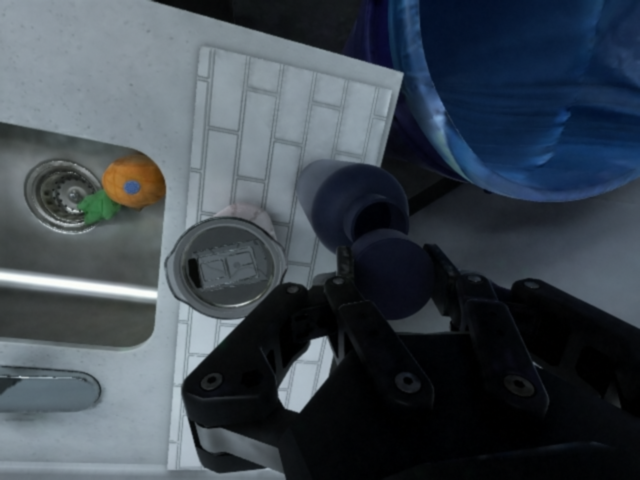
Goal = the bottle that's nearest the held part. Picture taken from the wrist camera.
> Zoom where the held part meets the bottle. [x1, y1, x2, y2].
[290, 190, 480, 380]
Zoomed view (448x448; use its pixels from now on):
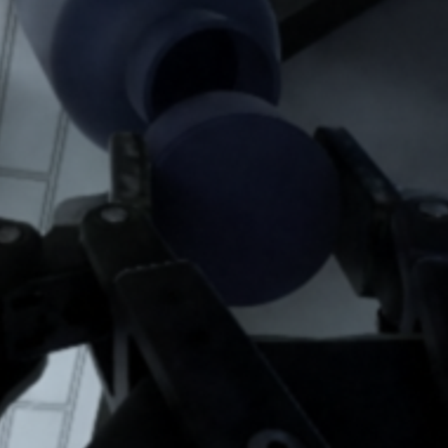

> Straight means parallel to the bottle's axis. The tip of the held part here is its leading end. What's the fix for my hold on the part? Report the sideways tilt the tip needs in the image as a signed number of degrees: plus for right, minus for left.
-9.6°

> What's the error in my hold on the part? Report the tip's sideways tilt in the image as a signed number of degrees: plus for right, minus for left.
9.6°

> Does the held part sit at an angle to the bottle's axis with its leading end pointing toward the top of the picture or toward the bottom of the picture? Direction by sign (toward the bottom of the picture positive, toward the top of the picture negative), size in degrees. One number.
3.5

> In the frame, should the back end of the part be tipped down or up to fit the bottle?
down

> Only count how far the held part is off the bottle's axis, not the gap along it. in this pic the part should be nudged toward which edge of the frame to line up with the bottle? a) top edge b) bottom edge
a

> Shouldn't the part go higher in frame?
Yes

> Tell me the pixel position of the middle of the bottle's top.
(213, 90)

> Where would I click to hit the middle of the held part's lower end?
(219, 176)

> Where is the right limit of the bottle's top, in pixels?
(281, 88)

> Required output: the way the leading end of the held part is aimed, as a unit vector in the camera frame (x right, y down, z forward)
[0.03, -0.21, 0.98]

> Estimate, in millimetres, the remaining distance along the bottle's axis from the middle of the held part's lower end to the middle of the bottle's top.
14.5 mm

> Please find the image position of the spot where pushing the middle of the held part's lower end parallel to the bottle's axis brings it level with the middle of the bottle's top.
(200, 156)
